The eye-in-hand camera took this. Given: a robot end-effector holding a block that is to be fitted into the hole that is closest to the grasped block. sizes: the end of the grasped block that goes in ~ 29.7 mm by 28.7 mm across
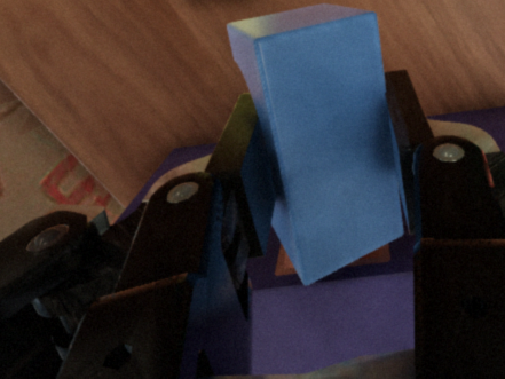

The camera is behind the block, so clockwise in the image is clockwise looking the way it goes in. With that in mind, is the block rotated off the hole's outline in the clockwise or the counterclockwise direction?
It's rotated off in the counterclockwise direction.
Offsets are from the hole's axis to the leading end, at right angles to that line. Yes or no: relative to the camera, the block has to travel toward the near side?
No
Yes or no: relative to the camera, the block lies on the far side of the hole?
No
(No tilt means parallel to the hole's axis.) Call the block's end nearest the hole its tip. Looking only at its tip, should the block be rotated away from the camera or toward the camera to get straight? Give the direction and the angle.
Away from the camera, 2°
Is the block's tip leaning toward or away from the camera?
It's leaning toward the camera.
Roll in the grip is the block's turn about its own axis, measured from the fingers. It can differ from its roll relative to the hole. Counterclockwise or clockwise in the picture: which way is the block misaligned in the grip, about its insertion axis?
counterclockwise
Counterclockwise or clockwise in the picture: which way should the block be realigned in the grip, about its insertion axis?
clockwise
